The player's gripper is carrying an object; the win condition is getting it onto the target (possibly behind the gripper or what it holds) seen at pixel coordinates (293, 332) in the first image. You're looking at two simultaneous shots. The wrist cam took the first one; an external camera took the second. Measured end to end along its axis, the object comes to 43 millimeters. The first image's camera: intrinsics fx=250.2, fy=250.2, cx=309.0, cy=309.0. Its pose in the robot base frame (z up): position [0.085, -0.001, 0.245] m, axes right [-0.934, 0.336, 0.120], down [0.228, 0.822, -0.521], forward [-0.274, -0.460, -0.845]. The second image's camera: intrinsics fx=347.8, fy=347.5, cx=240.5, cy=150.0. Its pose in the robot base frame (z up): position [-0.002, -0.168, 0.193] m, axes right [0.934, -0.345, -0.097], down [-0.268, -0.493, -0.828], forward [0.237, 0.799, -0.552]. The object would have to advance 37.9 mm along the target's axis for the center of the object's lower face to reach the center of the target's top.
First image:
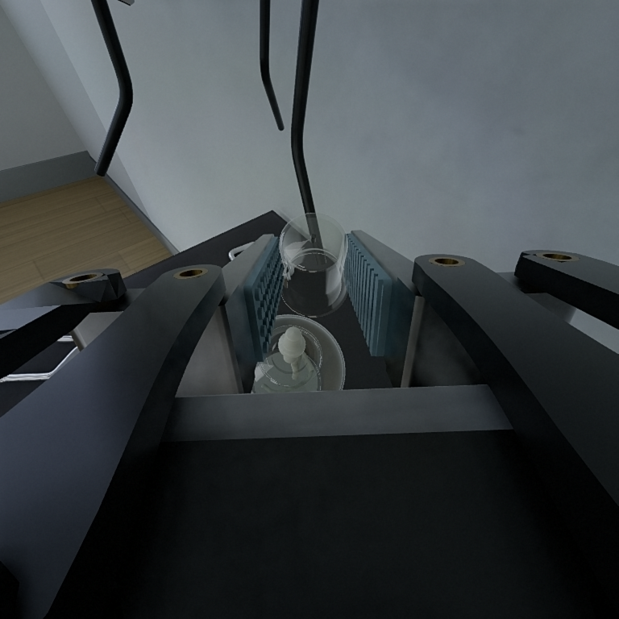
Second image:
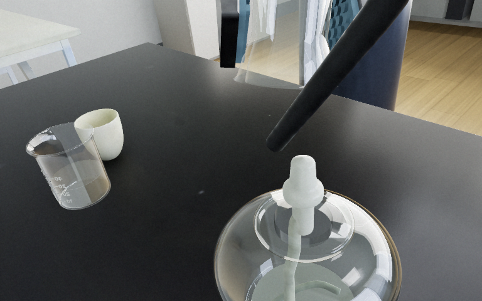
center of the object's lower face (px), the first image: (314, 284)
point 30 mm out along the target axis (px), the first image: (297, 306)
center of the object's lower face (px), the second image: (285, 83)

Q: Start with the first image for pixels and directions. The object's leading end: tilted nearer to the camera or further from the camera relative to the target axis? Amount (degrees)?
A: 17° further

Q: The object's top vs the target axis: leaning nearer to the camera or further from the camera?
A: nearer
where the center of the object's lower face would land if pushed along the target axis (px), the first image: (306, 320)
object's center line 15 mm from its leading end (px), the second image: (289, 36)
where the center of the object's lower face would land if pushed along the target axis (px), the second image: (287, 172)
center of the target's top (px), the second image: (302, 158)

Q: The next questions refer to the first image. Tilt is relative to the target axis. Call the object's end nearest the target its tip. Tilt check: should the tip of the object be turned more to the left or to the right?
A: left

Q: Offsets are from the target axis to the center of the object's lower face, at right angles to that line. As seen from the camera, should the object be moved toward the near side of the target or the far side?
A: near

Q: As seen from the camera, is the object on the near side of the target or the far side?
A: far
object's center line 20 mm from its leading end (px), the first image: (313, 266)
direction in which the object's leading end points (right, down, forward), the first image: [0.03, 0.28, 0.96]
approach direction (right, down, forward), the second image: [0.10, 0.83, 0.55]
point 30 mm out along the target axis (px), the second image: (302, 92)

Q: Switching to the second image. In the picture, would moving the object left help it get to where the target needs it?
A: No
